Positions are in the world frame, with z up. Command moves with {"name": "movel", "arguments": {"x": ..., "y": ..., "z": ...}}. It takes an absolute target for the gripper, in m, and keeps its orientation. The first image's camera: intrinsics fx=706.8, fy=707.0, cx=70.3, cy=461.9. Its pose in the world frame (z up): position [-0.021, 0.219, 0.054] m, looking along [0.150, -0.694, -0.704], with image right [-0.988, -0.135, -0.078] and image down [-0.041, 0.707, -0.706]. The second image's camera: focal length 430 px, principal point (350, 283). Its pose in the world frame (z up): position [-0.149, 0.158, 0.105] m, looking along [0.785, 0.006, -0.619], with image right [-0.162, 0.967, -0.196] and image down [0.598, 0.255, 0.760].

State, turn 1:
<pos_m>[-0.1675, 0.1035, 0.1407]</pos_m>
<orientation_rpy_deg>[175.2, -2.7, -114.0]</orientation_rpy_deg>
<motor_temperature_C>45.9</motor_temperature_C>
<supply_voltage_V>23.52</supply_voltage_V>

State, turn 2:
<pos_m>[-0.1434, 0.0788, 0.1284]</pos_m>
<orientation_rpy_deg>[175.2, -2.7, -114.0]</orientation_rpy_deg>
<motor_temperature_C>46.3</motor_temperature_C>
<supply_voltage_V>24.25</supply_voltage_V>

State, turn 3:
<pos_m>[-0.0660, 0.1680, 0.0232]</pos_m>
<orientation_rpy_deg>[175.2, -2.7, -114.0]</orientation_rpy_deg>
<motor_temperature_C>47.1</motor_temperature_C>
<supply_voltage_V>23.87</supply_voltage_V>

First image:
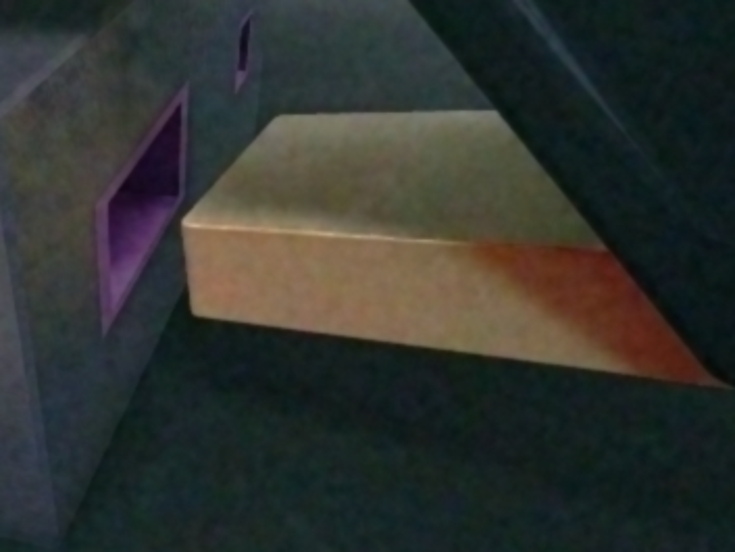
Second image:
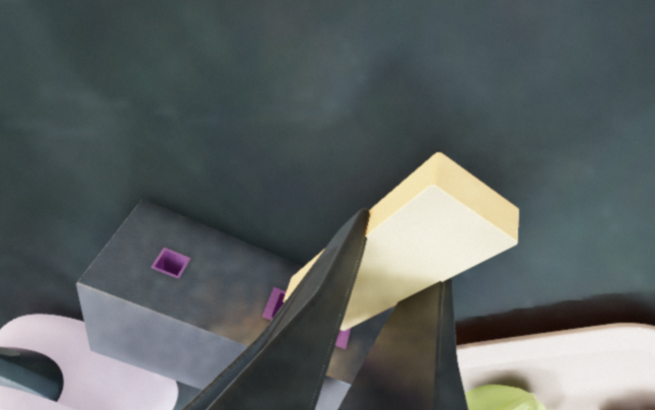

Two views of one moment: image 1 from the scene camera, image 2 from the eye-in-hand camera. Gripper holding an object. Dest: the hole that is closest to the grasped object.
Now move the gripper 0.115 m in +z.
{"name": "movel", "arguments": {"x": -0.0660, "y": 0.1680, "z": 0.1382}}

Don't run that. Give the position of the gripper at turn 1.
[-0.1675, 0.1035, 0.1407]

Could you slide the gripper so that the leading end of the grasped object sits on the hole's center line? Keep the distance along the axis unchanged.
{"name": "movel", "arguments": {"x": -0.0660, "y": 0.1681, "z": 0.0236}}
